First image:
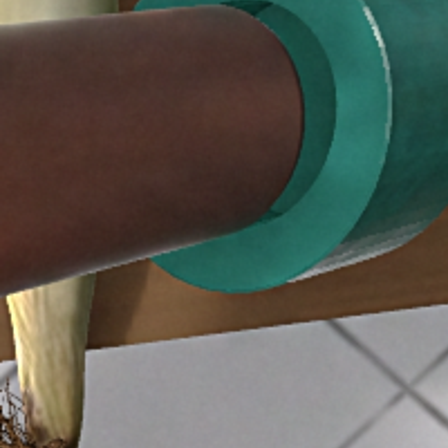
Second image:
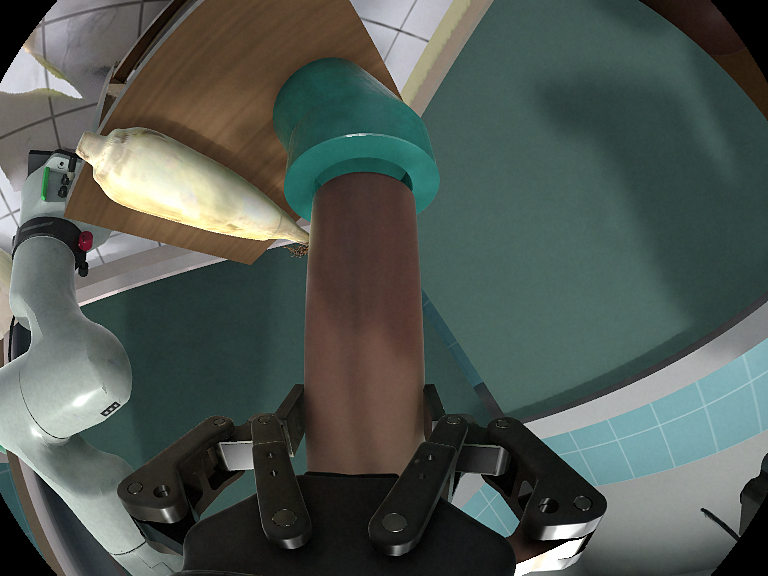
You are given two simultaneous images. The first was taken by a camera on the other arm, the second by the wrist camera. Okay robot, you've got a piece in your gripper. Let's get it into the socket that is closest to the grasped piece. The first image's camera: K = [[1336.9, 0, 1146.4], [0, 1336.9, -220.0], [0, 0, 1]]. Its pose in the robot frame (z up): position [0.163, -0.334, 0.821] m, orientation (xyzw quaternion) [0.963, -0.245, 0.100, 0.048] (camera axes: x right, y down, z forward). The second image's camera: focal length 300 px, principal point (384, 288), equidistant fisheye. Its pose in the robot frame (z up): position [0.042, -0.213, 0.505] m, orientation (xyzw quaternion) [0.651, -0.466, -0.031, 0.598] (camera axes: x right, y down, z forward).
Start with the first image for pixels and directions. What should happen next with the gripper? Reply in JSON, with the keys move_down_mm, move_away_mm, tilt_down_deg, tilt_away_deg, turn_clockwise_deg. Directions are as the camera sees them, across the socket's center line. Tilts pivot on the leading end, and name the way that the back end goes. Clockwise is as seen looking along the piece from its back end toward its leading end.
{"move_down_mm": -0.7, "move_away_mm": 0.4, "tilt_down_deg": -2, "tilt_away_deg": -6, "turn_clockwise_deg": 0}

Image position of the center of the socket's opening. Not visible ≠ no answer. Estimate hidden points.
(239, 113)

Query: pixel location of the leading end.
(222, 117)

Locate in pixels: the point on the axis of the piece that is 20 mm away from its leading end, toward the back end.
(151, 130)

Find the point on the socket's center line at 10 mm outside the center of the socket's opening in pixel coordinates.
(208, 117)

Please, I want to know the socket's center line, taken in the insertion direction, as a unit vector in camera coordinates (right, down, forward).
[0.20, 0.12, 0.97]

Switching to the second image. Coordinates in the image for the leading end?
(364, 200)

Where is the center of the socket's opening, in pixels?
(362, 192)

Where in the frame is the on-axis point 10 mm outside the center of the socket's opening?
(363, 205)

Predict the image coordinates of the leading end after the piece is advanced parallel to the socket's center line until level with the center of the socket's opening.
(363, 192)

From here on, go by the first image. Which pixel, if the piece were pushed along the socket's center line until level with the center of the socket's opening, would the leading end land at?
(240, 115)
